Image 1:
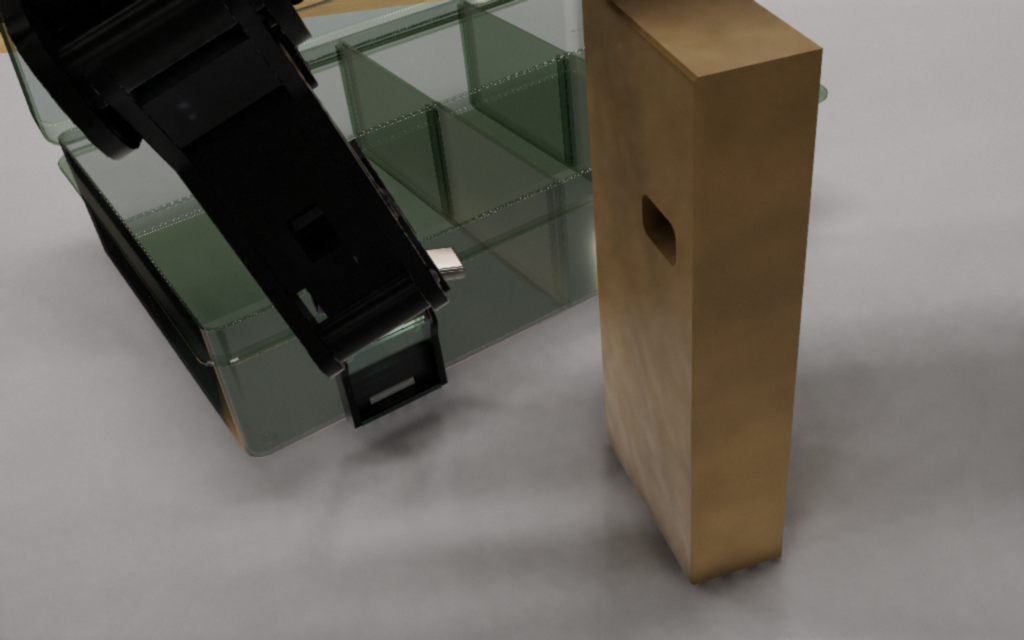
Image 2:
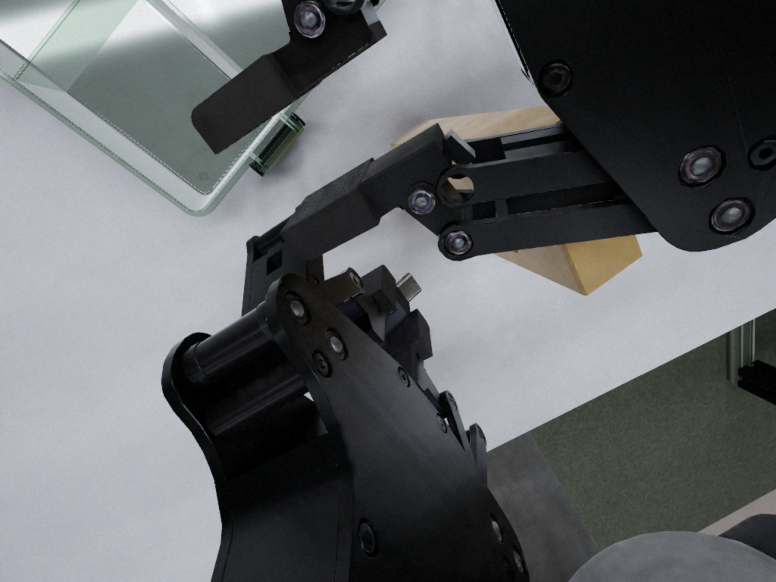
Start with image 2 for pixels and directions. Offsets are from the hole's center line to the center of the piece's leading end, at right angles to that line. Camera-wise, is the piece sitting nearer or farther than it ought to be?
nearer
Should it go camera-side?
No.
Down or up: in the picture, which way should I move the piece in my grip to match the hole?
down
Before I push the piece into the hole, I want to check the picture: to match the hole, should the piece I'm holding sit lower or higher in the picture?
lower
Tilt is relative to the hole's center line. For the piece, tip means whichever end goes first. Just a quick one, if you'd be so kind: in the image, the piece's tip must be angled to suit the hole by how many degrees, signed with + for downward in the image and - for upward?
+7.6°
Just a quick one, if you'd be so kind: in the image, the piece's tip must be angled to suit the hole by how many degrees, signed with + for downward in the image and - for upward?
+7.6°
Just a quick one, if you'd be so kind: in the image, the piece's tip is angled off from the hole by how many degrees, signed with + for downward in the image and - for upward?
-7.6°
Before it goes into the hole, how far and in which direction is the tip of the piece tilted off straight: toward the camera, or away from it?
8.2° away from the camera
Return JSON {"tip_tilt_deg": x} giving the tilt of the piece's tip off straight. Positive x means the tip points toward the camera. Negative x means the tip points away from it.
{"tip_tilt_deg": -8.2}
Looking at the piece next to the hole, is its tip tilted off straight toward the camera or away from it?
Its tip is tilted off away from the camera.
